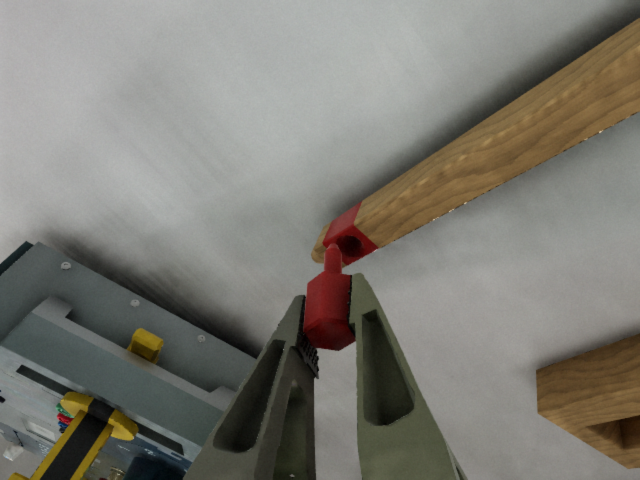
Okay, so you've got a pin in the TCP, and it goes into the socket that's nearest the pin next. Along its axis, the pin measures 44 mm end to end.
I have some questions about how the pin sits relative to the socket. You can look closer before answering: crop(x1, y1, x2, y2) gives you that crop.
crop(270, 200, 390, 320)
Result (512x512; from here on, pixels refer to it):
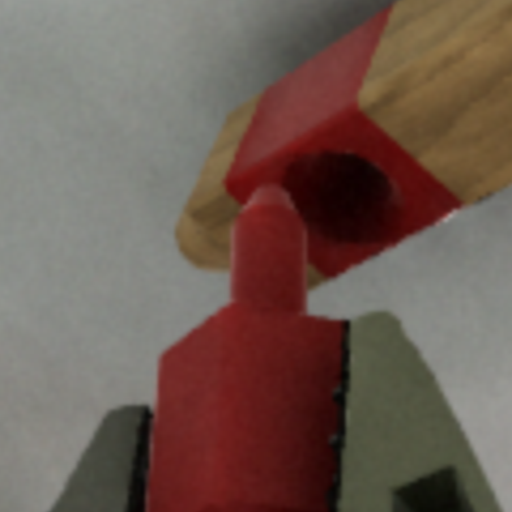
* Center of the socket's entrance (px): [343, 198]
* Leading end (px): [270, 195]
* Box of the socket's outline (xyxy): [287, 155, 400, 240]
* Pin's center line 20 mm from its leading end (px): [266, 351]
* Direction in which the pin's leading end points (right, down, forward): [0.04, -0.67, 0.74]
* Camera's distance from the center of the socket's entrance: 17.7 cm
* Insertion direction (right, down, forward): [0.31, -0.68, 0.67]
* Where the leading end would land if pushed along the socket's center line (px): [285, 159]

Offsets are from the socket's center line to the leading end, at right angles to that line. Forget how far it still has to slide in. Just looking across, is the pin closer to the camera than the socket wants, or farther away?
closer

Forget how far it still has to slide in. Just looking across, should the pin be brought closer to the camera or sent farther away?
farther away

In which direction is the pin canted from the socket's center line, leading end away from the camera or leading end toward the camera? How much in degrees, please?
Away, 7°

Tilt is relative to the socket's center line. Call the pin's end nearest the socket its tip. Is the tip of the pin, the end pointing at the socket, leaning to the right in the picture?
No
